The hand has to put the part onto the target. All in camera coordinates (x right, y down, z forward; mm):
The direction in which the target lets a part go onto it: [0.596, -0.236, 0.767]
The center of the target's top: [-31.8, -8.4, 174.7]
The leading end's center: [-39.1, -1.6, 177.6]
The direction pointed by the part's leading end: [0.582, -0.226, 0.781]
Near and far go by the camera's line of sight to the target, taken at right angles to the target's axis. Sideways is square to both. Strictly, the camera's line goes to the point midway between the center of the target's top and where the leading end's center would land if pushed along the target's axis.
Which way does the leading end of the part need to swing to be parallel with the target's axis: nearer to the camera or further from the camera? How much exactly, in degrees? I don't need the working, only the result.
nearer, 1°
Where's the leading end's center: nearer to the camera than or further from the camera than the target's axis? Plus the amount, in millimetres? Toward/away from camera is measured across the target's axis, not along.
further, 8.4 mm
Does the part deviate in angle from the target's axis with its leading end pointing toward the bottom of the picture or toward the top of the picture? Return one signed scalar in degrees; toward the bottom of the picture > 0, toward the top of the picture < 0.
0
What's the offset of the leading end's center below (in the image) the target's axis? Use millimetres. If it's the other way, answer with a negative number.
4.8
